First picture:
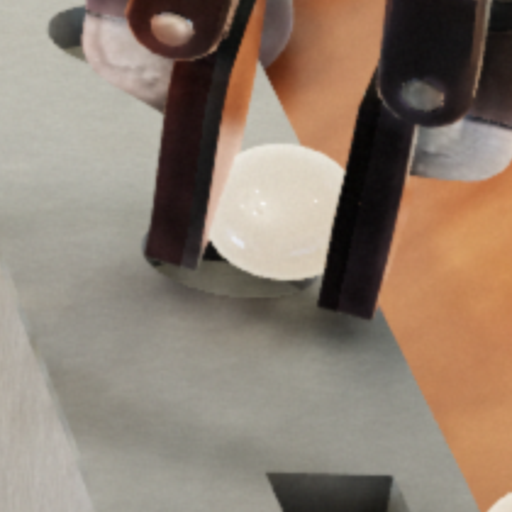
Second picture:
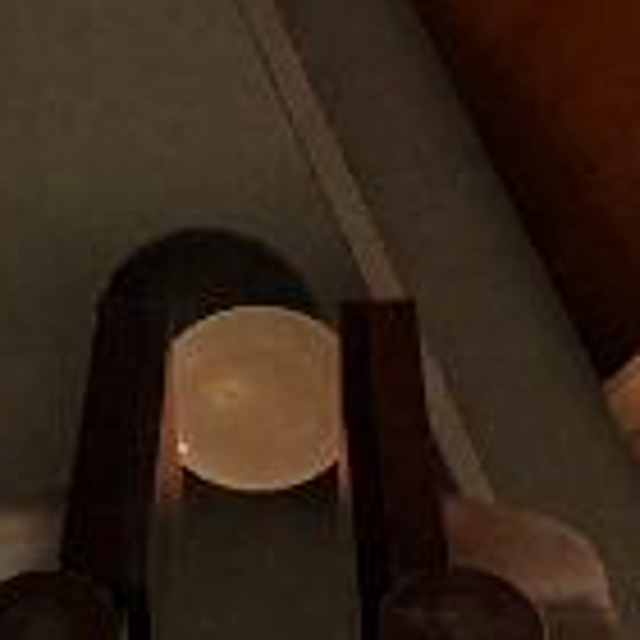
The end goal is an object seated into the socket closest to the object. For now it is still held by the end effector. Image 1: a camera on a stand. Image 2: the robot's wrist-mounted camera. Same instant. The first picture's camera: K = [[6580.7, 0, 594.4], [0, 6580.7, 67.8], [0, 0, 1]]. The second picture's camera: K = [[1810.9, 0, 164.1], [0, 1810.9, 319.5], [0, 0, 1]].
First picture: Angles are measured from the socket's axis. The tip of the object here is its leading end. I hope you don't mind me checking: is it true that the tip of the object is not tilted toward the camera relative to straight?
Yes
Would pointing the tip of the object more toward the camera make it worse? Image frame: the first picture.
No
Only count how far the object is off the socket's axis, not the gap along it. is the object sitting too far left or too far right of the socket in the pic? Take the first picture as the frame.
too far right
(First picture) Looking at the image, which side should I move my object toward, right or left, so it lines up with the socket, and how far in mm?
Left, 5.4 mm
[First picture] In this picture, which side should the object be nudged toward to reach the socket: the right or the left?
It should be nudged toward the left.
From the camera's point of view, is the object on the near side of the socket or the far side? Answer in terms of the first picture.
The near side.
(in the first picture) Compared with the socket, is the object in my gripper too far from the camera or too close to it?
It's too close to the camera.
